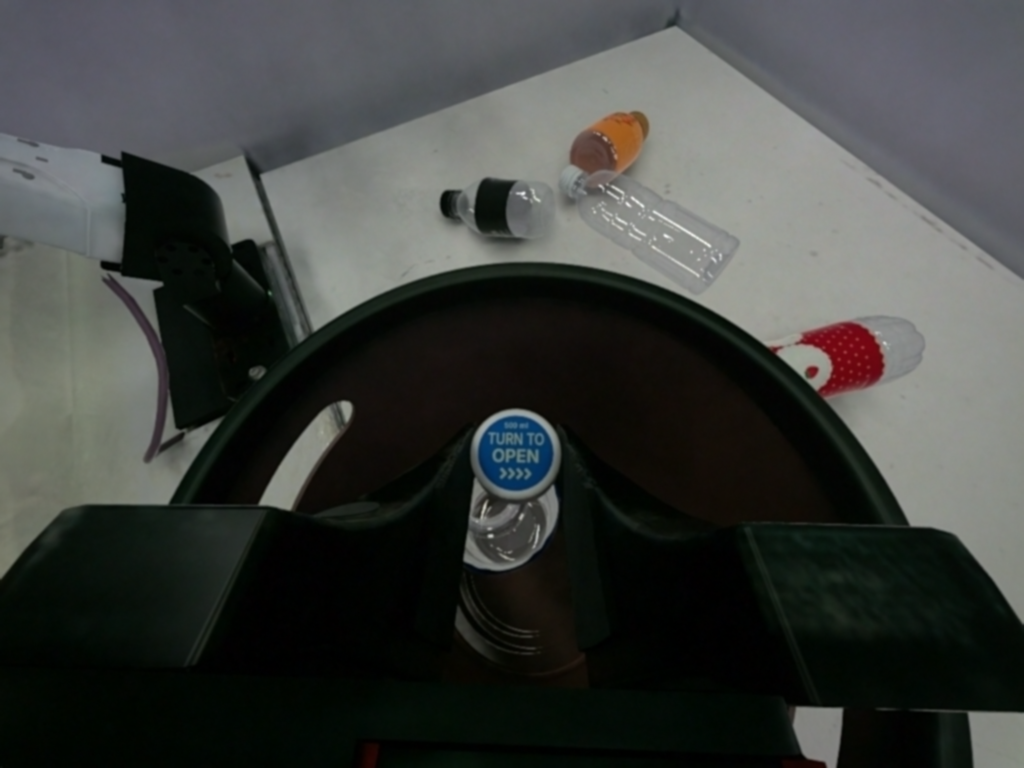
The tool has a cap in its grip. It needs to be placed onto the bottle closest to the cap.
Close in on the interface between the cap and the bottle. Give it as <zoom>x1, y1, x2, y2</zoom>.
<zoom>360, 350, 570, 560</zoom>
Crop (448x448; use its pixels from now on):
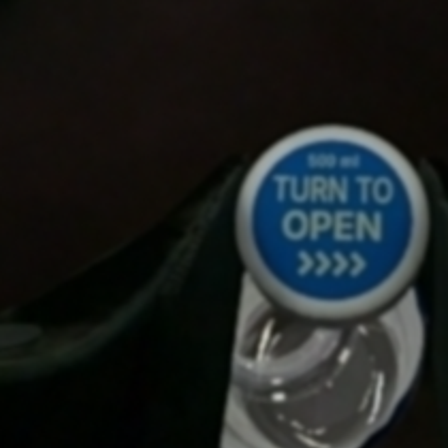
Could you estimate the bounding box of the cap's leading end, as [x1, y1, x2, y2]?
[242, 146, 425, 329]
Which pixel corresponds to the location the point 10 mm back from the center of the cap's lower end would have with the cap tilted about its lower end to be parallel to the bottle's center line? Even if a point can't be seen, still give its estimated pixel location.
(331, 220)
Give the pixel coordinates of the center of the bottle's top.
(264, 293)
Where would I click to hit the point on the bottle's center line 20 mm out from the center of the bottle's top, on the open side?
(249, 270)
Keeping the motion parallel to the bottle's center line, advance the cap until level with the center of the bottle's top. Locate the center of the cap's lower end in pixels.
(334, 240)
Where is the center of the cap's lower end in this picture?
(333, 234)
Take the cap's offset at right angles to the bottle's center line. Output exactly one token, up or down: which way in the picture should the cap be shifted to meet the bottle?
down
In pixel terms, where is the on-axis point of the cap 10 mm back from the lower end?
(332, 223)
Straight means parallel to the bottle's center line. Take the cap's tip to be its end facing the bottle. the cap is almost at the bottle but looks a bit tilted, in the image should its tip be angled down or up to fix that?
its tip should be angled down.
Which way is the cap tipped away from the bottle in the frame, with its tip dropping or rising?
rising
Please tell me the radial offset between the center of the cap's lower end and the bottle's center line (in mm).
15
